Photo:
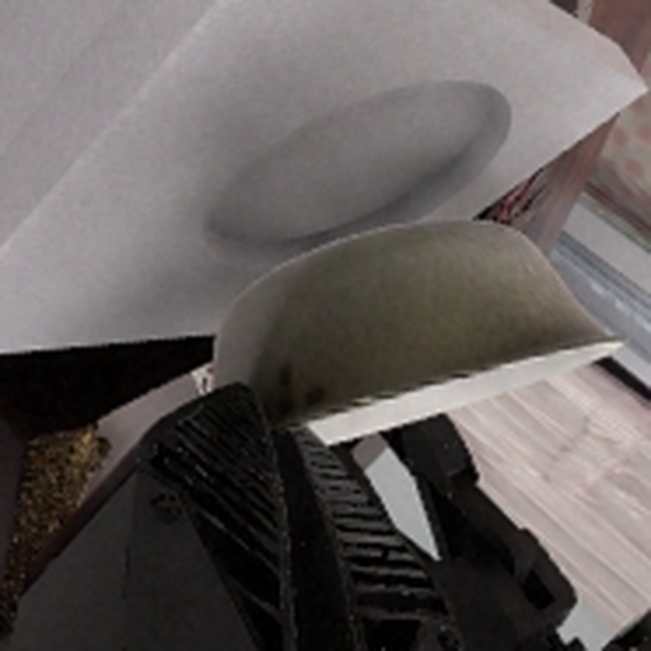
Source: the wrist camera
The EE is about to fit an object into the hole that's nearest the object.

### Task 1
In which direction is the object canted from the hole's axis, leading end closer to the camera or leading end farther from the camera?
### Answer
Closer
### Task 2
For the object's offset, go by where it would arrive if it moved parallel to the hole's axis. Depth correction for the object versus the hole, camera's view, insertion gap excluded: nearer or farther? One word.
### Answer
nearer
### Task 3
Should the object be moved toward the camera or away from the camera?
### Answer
toward the camera
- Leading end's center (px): (367, 258)
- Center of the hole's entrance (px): (362, 187)
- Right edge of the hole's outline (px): (512, 117)
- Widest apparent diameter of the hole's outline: 337 px
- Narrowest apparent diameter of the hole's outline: 138 px
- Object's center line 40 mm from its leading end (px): (409, 408)
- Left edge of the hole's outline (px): (211, 258)
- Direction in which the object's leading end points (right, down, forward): [-0.27, -0.90, 0.34]
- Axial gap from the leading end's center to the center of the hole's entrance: 15.0 mm
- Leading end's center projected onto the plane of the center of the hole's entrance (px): (345, 210)
